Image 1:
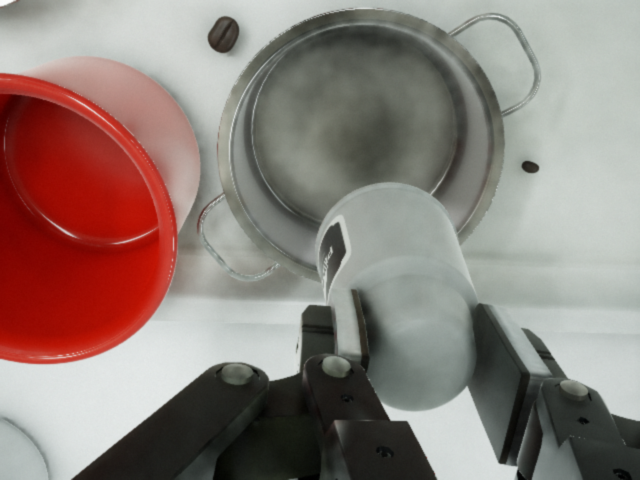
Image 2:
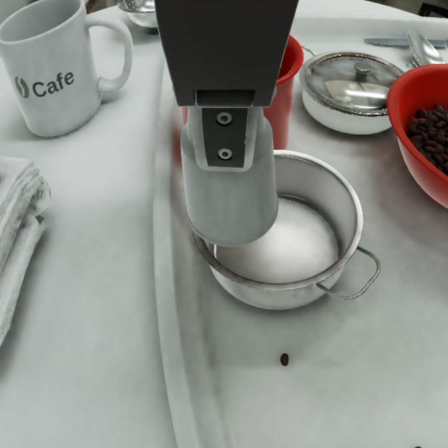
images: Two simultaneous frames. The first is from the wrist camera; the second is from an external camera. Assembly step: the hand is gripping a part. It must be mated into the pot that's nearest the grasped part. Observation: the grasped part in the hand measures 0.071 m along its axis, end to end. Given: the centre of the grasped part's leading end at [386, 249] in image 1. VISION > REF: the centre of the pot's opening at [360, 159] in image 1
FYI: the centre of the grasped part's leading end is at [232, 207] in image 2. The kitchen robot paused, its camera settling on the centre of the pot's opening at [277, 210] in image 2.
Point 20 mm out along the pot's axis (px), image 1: [364, 176]
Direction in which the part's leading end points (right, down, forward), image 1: [-0.02, -0.38, 0.92]
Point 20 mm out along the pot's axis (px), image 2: [277, 187]
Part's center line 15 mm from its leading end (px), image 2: [230, 187]
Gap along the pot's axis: 19.7 mm
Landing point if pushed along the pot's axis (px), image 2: [235, 229]
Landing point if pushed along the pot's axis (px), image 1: [380, 227]

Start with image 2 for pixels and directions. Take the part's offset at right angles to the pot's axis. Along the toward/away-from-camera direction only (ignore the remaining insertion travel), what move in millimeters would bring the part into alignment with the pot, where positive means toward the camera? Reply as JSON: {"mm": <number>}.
{"mm": -11.4}

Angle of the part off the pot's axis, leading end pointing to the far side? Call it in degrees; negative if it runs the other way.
0.4
